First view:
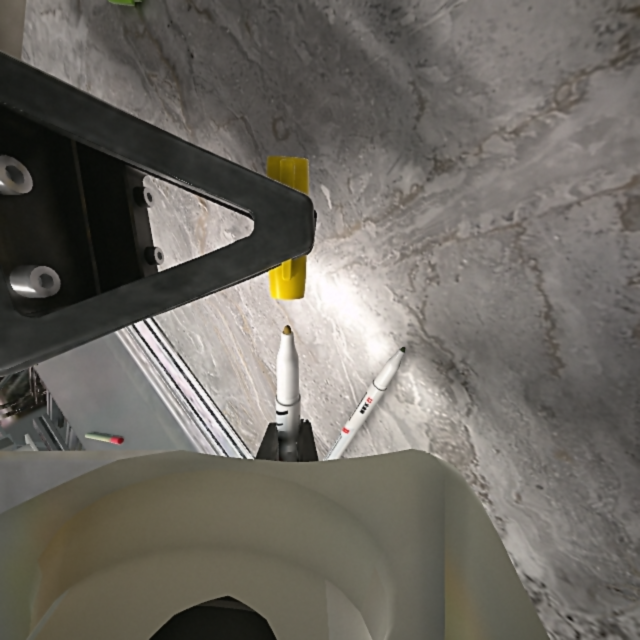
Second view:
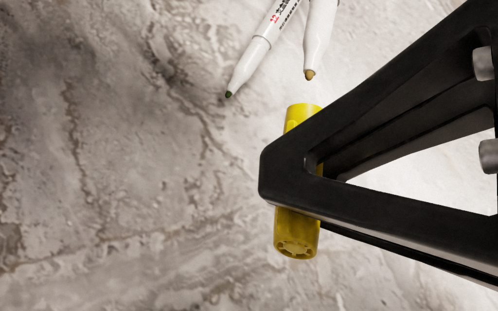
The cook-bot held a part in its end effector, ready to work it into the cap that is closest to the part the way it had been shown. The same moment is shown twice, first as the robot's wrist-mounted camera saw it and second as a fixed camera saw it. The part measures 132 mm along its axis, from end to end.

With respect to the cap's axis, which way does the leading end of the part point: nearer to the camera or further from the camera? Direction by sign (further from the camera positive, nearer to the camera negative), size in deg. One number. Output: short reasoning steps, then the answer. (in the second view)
Leading end at [308, 80]
20 mm back along its center line: [318, 29]
If it were straight, that would be at [312, 21]
The difference has a component of 6.6 px further from the camera
At about 1.76 px/mm, that's 6.6 / 1.76 = 3.8 mm
Its tail end leans asin(3.8 / 20) = 11° that way, so its leading end points nearer to the camera
=> -11

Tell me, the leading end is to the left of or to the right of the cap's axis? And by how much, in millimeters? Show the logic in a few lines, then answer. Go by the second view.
Leading end at [308, 80], cap at [305, 110]
Gap along the axis ≈ 9.8 mm
Pushed straight in, it lands at [305, 110]
Its miss has a component of 0.2 px to the right
Scale that way ≈ 3.5 px/mm
Offset = 0.2 / 3.5 = 0.1 mm
=> Right, 0.1 mm
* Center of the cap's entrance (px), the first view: [287, 296]
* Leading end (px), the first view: [287, 325]
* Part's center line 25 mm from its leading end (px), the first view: [288, 382]
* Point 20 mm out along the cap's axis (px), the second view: [310, 49]
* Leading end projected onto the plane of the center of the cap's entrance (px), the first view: [287, 296]
